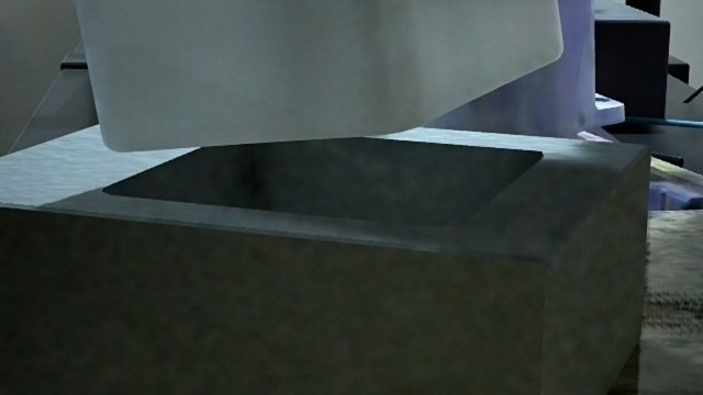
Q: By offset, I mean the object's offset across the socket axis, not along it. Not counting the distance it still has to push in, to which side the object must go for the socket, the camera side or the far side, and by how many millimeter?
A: To the far side, 4 mm.
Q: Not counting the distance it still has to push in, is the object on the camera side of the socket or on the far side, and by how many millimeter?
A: On the camera side, 4 mm.
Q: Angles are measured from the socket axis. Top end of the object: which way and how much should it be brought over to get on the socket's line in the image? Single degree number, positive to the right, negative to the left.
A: 11°
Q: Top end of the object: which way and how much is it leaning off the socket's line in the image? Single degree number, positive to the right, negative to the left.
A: -11°
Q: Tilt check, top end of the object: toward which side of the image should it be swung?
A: Right
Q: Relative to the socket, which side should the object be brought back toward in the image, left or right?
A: Left
